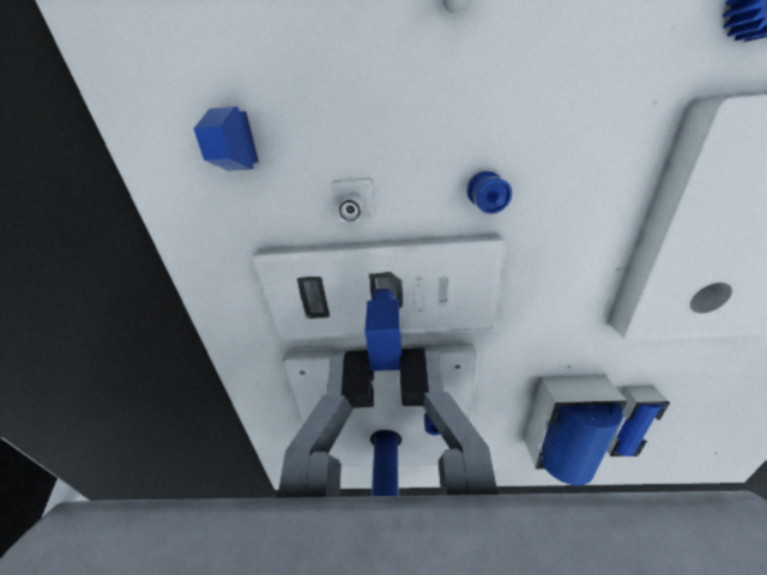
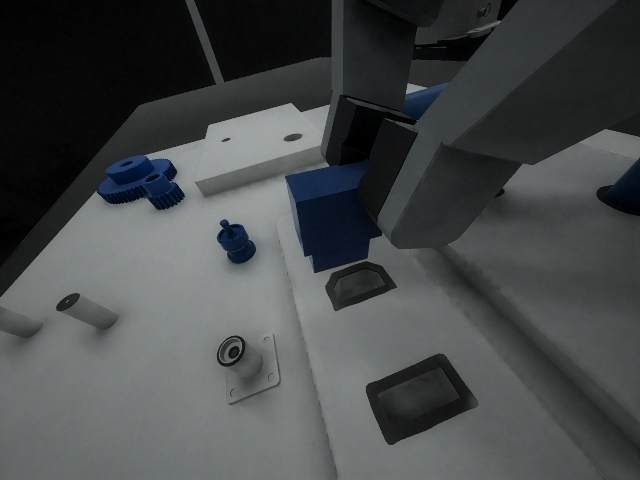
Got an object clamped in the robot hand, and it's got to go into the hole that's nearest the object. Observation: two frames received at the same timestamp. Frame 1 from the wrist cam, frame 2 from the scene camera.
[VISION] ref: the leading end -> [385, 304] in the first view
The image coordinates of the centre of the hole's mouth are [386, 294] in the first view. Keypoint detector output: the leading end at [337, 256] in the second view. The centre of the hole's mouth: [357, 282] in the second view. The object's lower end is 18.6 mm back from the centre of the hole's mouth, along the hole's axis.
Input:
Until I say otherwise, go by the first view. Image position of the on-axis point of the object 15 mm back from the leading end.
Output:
[384, 328]
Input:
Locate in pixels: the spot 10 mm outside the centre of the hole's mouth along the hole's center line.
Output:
[386, 305]
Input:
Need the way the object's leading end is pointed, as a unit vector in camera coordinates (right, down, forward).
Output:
[0.01, -0.58, 0.81]
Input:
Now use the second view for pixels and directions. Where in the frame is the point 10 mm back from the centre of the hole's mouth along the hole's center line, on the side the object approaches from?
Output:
[356, 266]
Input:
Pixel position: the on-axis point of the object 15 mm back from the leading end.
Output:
[336, 218]
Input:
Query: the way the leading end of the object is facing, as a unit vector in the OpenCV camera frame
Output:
[0.07, 0.72, 0.69]
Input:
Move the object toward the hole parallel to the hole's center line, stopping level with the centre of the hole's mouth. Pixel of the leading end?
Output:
[342, 287]
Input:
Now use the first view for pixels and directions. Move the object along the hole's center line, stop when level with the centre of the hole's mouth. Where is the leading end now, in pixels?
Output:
[385, 283]
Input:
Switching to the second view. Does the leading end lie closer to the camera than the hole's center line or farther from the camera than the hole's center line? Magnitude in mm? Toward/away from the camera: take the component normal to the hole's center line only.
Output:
2 mm closer
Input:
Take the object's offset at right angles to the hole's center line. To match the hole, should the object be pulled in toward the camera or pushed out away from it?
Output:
Pushed out
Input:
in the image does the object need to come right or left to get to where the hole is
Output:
right
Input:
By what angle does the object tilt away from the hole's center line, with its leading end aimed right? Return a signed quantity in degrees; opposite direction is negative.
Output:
-5
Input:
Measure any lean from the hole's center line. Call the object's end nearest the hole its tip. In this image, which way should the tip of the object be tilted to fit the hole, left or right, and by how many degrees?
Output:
Right, 5 degrees
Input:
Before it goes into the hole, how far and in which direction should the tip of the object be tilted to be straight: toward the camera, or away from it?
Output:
2° away from the camera
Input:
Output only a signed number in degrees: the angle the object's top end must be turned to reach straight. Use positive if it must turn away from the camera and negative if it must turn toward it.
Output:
-2
